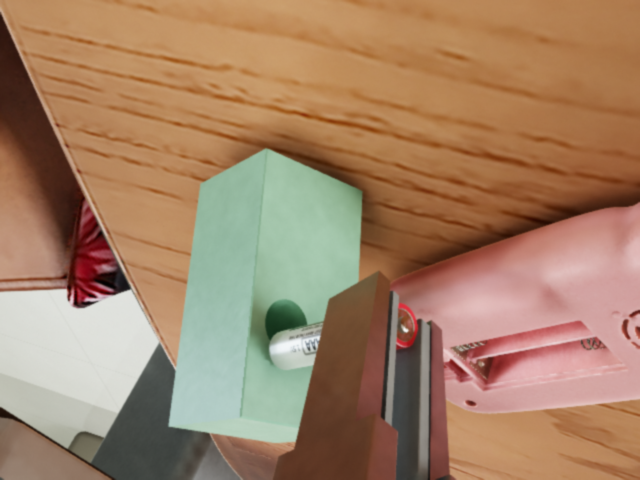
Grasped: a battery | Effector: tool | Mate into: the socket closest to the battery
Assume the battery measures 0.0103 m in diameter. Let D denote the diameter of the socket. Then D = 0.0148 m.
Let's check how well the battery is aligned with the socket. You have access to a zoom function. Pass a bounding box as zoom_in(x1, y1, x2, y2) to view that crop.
zoom_in(170, 260, 350, 440)
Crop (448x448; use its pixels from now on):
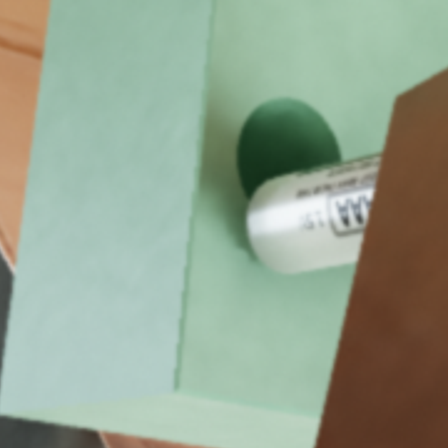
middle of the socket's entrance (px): (291, 164)
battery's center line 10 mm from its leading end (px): (342, 212)
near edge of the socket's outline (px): (238, 175)
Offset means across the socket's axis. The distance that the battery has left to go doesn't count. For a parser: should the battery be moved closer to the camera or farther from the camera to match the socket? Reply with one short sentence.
It should be moved farther from the camera.
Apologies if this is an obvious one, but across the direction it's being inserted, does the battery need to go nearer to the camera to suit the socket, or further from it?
further
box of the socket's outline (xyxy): [236, 97, 342, 231]
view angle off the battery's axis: 40°
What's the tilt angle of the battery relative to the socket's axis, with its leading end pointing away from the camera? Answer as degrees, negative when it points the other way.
0
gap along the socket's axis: 1.3 mm
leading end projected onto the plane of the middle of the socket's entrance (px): (274, 227)
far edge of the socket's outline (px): (340, 153)
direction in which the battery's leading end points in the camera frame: [-0.66, 0.24, 0.71]
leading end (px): (282, 225)
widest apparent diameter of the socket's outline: 136 px
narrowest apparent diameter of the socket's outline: 103 px
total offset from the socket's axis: 7.5 mm
